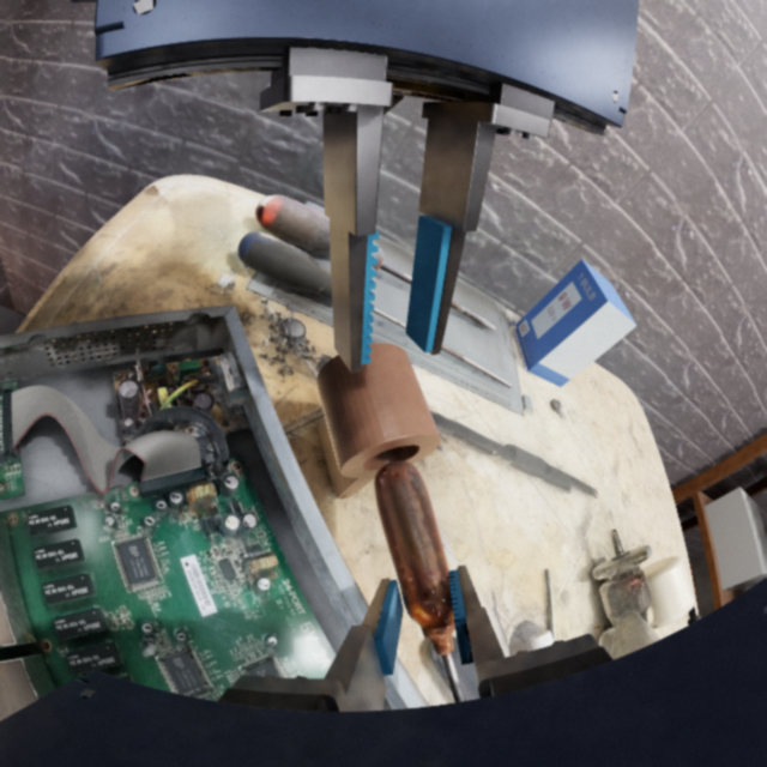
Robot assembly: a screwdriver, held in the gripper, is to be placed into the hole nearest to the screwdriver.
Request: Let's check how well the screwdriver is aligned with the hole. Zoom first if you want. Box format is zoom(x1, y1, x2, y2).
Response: zoom(310, 400, 570, 660)
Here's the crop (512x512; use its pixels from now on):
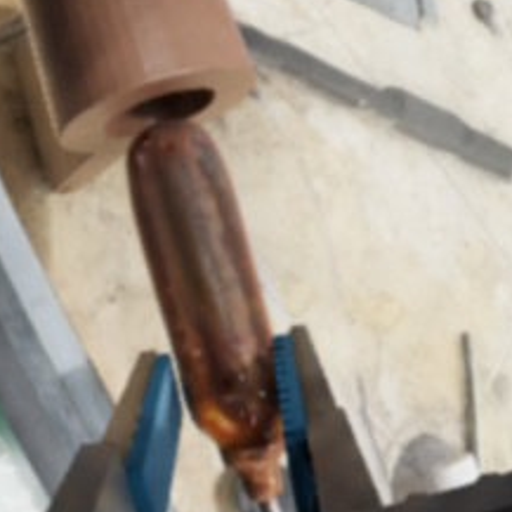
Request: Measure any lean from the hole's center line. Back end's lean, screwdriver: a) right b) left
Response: b
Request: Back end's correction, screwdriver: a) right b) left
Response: a
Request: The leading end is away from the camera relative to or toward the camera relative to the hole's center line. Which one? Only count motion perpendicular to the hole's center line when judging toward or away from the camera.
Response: away
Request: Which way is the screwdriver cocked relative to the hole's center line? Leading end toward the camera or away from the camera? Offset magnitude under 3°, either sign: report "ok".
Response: away
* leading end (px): x=162, y=129
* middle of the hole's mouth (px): x=159, y=114
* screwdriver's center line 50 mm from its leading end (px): x=215, y=321
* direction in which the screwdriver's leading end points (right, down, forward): [-0.22, -0.74, 0.64]
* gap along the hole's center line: 2 mm
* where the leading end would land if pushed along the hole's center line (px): x=159, y=120
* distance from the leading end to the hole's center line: 5 mm
